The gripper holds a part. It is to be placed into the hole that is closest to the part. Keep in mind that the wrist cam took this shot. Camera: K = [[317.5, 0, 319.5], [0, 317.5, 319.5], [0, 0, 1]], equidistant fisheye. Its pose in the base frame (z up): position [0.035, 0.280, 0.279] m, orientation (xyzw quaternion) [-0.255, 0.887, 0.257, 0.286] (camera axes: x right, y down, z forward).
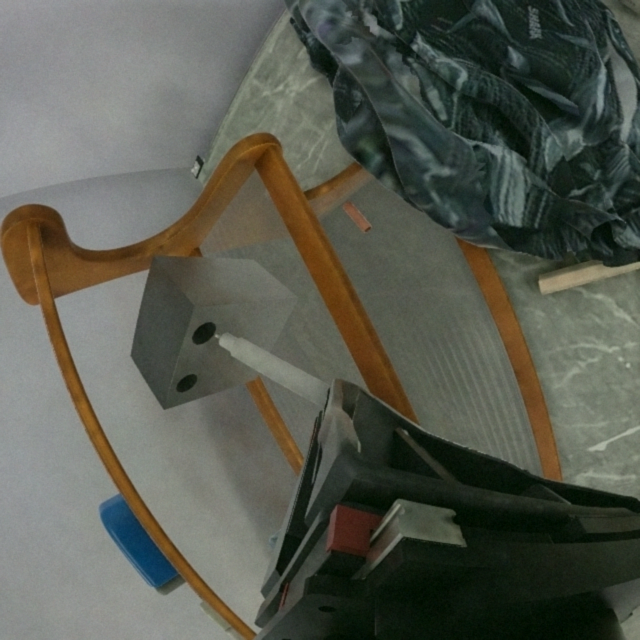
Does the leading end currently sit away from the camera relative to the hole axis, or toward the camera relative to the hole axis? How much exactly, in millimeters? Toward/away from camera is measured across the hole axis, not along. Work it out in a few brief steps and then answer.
Leading end at [215, 334], hole at [204, 333]
Gap along the axis ≈ 2.0 mm
Pushed straight in, it lands at [213, 331]
Its miss has a component of 4.8 px away from the camera
Scale that way ≈ 1.17 px/mm
Offset = 4.8 / 1.17 = 4.1 mm
So: 4.1 mm away
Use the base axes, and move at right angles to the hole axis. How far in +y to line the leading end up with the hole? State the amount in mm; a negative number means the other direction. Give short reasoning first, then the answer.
Move right ≈ -4.1 mm, along [0.00, -0.52, -0.85]
Move away from the camera ≈ -4.1 mm, along [0.00, 0.85, -0.52]
y: -4.1 × -0.52 + -4.1 × 0.85 = -1.4 mm
So: -1.4
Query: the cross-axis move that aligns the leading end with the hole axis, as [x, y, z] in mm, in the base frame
[0.0, -1.3, 5.7]
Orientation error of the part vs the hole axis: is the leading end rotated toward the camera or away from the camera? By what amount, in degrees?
2° away
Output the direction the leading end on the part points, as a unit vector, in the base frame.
[0.97, 0.16, 0.20]
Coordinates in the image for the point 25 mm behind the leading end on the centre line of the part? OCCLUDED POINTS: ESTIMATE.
[255, 357]
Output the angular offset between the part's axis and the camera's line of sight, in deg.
56
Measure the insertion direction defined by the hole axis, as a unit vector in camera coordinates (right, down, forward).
[-0.71, -0.60, 0.38]
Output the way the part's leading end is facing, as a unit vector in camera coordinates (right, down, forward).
[-0.86, -0.40, 0.32]
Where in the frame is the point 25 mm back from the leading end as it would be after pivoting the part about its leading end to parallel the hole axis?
[246, 368]
